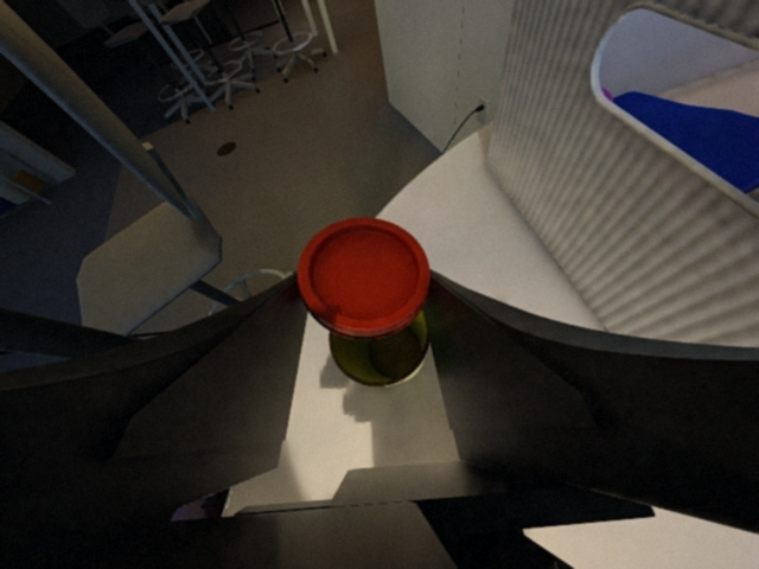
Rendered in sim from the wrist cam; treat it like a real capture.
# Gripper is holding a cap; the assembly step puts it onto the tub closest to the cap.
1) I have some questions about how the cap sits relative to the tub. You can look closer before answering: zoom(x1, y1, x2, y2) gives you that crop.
zoom(220, 170, 520, 470)
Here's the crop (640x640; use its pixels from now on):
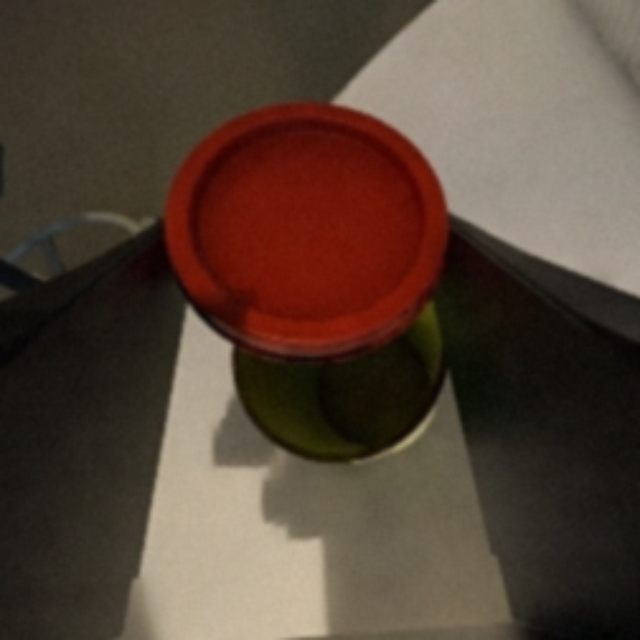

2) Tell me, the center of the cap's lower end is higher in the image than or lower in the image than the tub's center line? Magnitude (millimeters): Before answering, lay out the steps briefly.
Lower end at (309, 229), tub at (336, 342)
Gap along the axis ≈ 23.9 mm
Pushed straight on, it lands at (333, 273)
Its miss has a component of 69.3 px toward the top of the picture
Scale that way ≈ 3.81 px/mm
Offset = 69.3 / 3.81 = 18.2 mm
=> 18.2 mm higher

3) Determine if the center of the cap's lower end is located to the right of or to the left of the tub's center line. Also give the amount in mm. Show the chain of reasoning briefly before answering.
Lower end at (309, 229), tub at (336, 342)
Gap along the axis ≈ 23.9 mm
Pushed straight on, it lands at (333, 273)
Its miss has a component of 3.2 px left
Scale that way ≈ 3.96 px/mm
Offset = 3.2 / 3.96 = 0.8 mm
=> 0.8 mm left
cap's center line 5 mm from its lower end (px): (309, 217)
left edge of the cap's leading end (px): (171, 225)
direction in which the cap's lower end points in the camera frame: [-0.05, 0.47, 0.88]
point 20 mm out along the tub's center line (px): (315, 315)
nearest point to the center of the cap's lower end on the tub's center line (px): (311, 309)
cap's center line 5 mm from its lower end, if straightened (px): (303, 218)
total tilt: 15°
